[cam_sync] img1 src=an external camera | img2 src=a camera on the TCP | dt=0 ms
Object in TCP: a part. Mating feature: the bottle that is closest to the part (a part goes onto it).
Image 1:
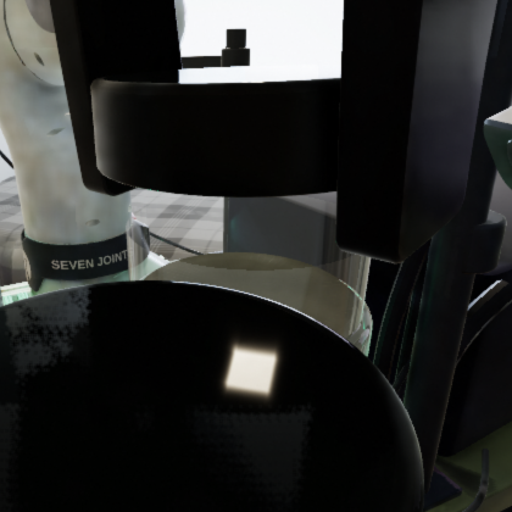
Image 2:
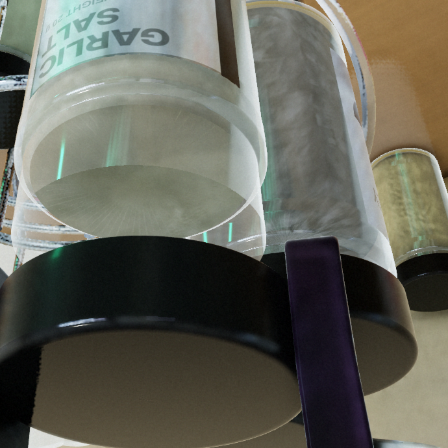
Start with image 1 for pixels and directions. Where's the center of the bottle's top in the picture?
(242, 290)
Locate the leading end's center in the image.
(244, 158)
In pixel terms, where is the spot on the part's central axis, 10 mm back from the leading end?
(245, 89)
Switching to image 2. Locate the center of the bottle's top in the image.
(139, 182)
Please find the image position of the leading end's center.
(147, 317)
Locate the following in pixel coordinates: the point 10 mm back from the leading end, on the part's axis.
(146, 382)
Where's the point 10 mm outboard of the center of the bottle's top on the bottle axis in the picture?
(137, 231)
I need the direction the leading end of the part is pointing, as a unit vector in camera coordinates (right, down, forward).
[0.04, -0.75, 0.66]
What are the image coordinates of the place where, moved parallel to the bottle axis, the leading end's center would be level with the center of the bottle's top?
(150, 190)
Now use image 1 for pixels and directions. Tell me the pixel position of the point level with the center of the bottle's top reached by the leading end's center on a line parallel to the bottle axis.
(240, 297)
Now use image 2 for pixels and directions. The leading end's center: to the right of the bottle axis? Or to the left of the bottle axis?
right
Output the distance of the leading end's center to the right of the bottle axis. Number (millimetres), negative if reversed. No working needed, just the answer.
2
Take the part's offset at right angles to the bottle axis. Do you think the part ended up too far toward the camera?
No
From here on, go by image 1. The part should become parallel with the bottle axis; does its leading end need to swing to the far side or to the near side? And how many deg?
0 degrees
